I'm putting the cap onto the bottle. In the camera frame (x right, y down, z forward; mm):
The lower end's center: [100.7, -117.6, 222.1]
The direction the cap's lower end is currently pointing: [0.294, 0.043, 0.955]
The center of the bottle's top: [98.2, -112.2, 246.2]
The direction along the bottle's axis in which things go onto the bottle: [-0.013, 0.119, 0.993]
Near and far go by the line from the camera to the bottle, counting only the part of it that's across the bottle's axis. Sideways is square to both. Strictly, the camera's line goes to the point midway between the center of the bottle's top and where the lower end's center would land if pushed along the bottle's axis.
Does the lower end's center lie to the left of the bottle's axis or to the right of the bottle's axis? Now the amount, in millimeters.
0 mm

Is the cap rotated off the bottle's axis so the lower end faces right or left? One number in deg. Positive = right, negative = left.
11.9

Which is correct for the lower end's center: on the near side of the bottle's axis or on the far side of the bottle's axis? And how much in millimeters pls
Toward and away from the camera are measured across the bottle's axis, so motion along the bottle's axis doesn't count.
3 mm to the far side

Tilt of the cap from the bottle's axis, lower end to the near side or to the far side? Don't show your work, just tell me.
Far side
